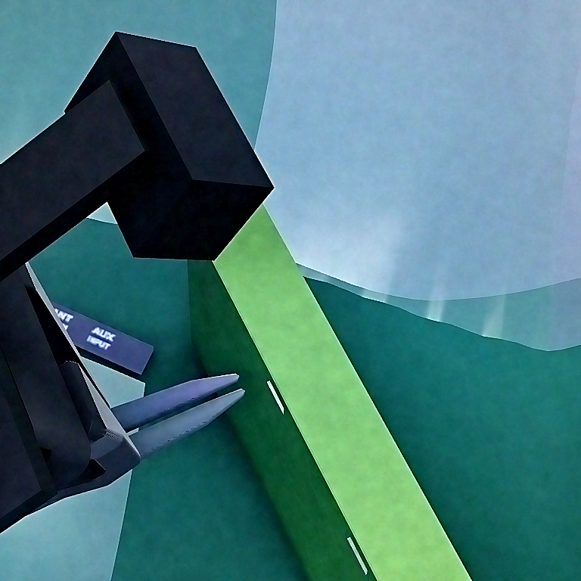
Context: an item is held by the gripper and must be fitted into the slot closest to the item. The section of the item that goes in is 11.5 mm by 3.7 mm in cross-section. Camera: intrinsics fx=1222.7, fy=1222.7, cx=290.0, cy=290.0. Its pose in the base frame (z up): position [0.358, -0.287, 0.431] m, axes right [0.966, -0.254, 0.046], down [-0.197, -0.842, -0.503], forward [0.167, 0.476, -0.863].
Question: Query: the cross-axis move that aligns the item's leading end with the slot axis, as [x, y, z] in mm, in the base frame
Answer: [1.3, -6.7, -2.4]
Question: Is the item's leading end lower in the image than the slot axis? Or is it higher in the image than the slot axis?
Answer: Higher
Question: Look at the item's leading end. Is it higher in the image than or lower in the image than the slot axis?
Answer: Higher
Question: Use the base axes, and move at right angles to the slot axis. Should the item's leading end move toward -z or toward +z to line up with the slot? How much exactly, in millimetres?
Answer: -z, 2.4 mm
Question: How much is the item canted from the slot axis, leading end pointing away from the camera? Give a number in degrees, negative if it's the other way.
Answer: -3
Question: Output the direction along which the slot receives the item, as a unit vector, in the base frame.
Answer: [0.98, 0.19, 0.00]
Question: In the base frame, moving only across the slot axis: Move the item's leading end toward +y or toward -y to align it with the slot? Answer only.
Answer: -y
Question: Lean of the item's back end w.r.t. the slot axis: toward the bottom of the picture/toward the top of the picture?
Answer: Down
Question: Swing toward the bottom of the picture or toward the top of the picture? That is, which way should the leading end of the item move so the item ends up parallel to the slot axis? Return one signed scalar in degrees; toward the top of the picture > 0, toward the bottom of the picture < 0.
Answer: -2
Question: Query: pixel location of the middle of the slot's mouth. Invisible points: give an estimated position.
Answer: (275, 395)
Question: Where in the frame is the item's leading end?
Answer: (242, 383)
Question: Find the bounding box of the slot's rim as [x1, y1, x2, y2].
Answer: [266, 375, 283, 414]
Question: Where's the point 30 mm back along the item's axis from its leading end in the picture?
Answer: (153, 422)
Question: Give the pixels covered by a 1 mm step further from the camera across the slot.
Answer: 0.7
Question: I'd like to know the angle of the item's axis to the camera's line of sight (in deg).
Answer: 82°
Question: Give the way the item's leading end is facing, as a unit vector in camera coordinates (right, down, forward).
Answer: [0.90, -0.39, 0.20]
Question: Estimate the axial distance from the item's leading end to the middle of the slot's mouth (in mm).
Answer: 8.0 mm
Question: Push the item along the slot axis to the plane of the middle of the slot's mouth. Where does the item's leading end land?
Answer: (266, 373)
